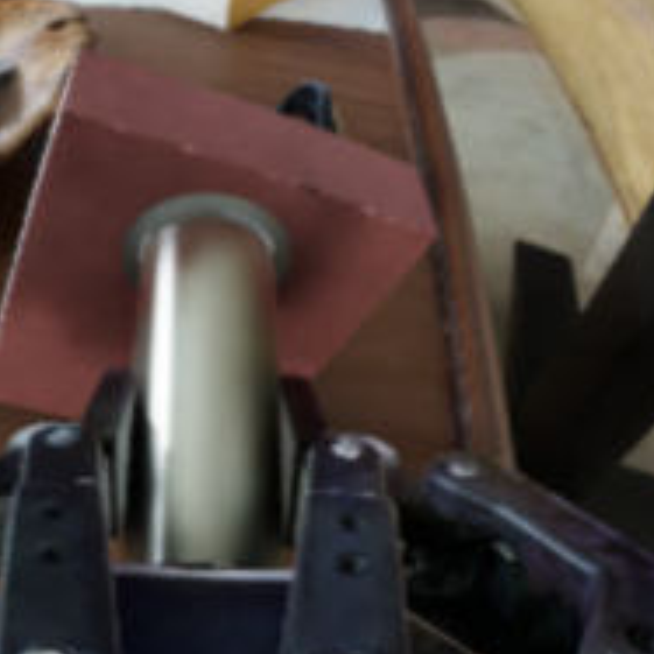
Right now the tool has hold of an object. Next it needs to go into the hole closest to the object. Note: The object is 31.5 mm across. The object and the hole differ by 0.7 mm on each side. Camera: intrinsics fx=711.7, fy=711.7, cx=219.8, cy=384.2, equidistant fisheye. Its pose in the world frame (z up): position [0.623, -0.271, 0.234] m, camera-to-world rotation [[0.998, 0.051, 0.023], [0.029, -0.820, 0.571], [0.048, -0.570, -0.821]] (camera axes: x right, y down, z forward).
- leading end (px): (207, 263)
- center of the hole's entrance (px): (206, 258)
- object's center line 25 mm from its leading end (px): (206, 350)
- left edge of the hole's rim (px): (138, 258)
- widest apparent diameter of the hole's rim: 136 px
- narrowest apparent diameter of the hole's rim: 95 px
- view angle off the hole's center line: 45°
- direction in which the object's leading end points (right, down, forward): [0.00, -0.86, 0.51]
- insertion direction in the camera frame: [-0.01, -0.82, 0.57]
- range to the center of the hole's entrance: 17.3 cm
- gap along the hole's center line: 2 mm
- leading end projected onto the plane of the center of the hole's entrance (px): (207, 257)

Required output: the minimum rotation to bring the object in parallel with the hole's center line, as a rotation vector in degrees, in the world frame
[-4, 0, 1]

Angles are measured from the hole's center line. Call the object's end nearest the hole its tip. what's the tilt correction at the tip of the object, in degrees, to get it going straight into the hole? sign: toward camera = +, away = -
-4°

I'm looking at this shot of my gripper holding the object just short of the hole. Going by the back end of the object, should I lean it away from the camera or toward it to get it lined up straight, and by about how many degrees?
Toward the camera, 4°

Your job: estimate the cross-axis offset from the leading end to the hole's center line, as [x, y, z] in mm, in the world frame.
[-0.3, 0.0, -0.2]

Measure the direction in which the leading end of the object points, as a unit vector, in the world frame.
[-0.03, 1.00, 0.07]

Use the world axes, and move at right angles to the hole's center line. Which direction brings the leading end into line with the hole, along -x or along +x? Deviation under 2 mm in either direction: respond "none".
none
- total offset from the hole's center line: 0 mm
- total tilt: 4°
